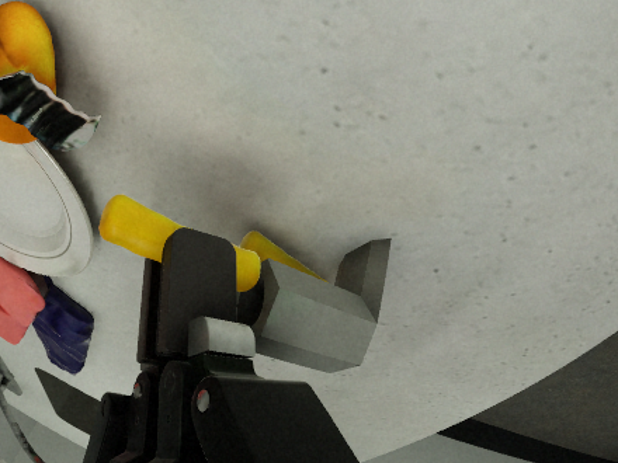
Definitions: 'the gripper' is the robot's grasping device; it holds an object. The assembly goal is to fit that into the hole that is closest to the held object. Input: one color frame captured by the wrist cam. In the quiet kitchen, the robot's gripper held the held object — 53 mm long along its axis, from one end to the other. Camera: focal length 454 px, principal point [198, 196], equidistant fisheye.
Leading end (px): [253, 274]
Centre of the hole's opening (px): [250, 302]
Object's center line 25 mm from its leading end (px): [188, 247]
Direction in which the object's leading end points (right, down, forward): [0.85, 0.39, 0.34]
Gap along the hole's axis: 1.9 mm
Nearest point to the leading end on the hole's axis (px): [245, 300]
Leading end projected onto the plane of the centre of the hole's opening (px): [258, 276]
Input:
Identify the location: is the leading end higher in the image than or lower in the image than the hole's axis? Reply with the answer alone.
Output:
Higher
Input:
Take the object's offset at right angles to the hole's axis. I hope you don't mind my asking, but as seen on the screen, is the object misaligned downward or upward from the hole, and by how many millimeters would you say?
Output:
Upward, 9.1 mm
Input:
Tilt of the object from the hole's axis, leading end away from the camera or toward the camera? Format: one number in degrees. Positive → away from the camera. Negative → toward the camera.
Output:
1
